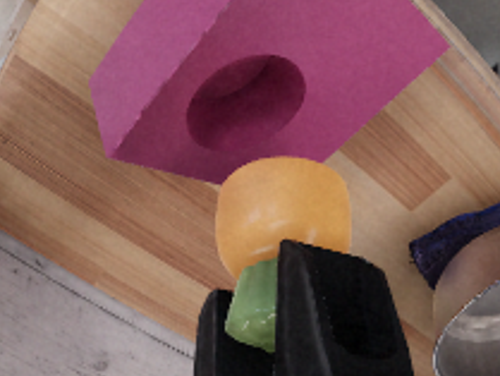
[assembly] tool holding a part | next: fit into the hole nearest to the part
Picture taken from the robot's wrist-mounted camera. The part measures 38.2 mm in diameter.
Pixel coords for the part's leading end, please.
[282, 194]
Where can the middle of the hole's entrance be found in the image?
[247, 106]
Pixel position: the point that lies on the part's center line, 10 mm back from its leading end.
[283, 224]
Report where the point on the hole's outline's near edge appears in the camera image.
[225, 64]
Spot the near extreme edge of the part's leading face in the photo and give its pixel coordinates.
[265, 156]
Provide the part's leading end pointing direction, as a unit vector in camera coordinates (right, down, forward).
[-0.01, -0.89, 0.46]
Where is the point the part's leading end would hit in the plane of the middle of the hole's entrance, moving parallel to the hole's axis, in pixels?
[247, 126]
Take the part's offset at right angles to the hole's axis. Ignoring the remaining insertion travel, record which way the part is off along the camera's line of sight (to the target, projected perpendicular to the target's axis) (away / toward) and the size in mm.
Away, 9 mm
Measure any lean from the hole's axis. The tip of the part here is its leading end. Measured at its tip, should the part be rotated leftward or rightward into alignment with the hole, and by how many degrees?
Leftward, 21.4°
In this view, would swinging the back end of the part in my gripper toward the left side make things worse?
Yes
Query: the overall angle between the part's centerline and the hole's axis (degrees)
22.1°
